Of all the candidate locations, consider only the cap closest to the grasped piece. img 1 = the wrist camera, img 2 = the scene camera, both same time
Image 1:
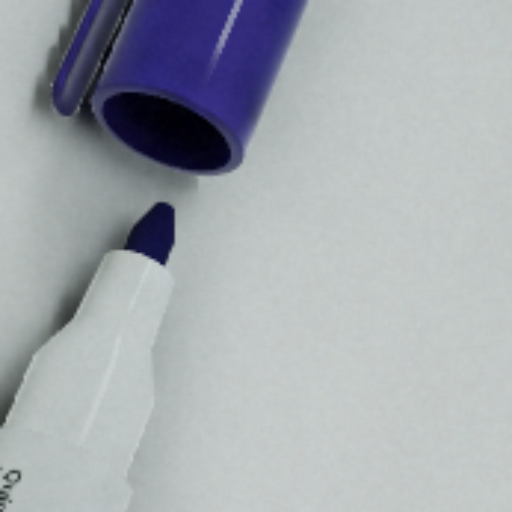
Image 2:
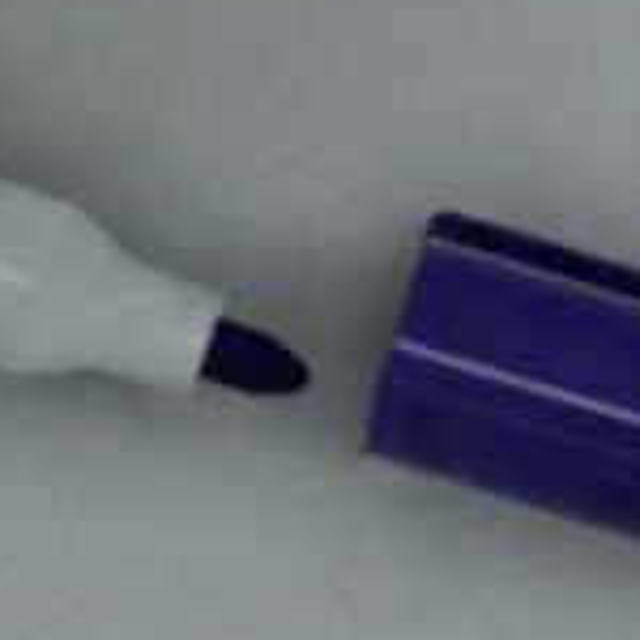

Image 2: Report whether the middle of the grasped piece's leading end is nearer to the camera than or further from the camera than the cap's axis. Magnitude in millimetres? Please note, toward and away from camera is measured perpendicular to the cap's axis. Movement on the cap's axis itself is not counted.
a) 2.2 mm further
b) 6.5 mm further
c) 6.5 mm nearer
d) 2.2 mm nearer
a
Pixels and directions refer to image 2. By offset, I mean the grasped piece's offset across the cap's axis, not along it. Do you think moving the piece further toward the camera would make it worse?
No
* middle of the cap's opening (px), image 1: [166, 132]
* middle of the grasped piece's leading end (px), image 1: [166, 203]
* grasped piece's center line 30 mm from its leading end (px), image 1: [52, 480]
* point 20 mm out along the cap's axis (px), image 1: [84, 324]
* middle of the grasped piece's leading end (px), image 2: [310, 382]
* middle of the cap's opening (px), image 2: [393, 346]
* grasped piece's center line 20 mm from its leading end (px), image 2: [39, 287]
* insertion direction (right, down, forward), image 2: [0.94, 0.29, -0.20]
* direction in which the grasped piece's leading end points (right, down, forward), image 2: [0.94, 0.32, -0.12]
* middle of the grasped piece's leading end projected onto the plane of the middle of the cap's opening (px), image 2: [376, 403]
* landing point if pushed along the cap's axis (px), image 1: [185, 159]
